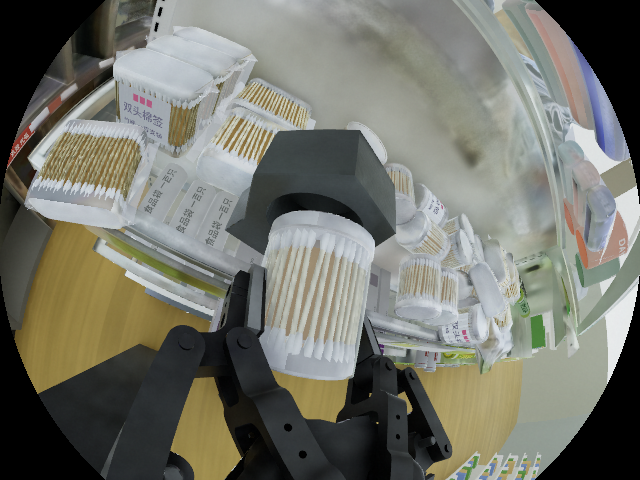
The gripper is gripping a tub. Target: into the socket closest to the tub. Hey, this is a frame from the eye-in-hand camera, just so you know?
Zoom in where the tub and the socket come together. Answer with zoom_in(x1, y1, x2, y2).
zoom_in(200, 140, 460, 400)
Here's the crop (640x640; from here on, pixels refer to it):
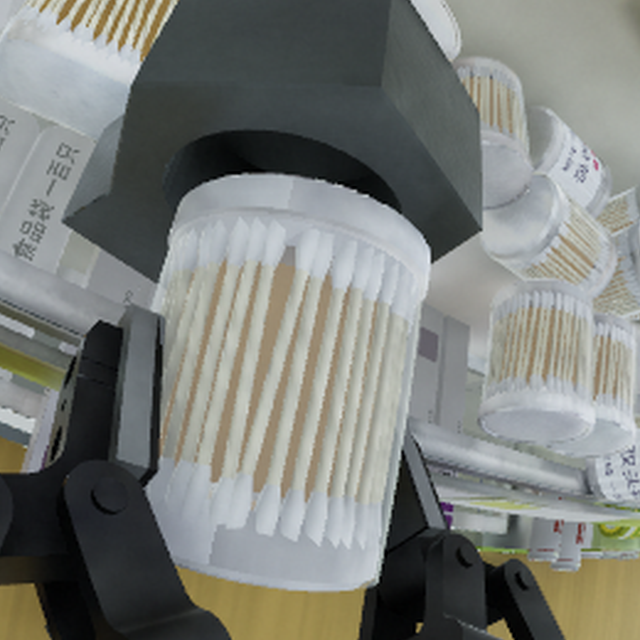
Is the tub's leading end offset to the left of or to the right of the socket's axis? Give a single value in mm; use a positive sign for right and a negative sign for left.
6.7
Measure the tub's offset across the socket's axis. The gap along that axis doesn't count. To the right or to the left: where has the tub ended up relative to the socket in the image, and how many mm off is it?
To the right, 6.7 mm
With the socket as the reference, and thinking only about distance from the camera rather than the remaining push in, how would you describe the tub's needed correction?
Further from the camera
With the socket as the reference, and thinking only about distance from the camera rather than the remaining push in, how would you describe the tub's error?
Closer to the camera than the target
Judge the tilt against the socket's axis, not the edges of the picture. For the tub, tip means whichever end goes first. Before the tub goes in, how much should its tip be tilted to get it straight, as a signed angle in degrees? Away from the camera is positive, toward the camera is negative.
+5°
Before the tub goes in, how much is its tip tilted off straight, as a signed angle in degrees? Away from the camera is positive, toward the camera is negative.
-5°
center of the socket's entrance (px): [280, 214]
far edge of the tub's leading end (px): [289, 287]
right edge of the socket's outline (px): [399, 241]
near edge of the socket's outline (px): [295, 134]
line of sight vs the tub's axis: 65 degrees
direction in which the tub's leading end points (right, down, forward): [0.19, -0.88, 0.42]
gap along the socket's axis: 8.6 mm
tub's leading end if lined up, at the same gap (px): [273, 243]
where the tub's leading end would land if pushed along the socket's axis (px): [308, 213]
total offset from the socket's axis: 7.3 mm
